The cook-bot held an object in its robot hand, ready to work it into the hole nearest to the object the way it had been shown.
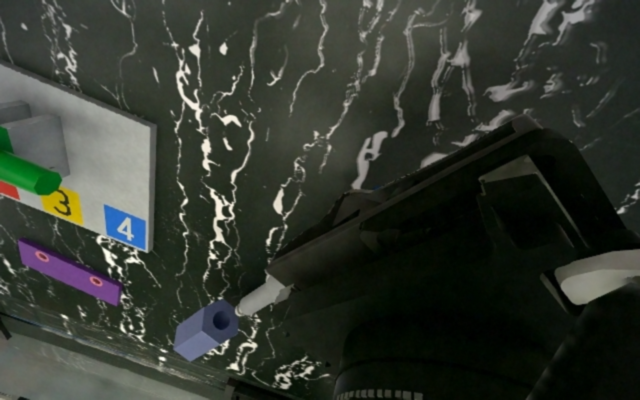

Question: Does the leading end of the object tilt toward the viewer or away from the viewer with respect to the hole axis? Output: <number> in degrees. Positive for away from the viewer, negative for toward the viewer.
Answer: 1

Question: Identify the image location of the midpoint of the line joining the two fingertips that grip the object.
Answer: (381, 211)

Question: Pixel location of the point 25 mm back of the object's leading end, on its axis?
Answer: (254, 301)

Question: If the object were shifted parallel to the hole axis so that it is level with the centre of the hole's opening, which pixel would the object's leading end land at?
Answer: (228, 318)

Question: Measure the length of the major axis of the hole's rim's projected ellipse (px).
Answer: 19

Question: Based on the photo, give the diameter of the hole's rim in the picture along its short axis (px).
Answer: 17

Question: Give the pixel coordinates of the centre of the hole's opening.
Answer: (221, 320)

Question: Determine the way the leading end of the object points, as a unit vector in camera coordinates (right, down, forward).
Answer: [-0.69, 0.54, 0.48]

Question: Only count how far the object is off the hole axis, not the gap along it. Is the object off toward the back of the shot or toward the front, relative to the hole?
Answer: Toward the back

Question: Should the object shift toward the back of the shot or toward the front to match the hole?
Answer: Toward the front

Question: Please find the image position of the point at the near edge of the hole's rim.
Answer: (214, 325)

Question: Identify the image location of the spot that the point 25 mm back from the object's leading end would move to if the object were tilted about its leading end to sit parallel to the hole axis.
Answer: (254, 301)

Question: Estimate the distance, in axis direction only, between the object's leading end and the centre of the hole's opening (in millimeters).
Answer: 17.9

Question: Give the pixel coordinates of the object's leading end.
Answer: (238, 311)

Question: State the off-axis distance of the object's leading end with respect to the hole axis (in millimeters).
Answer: 6.9
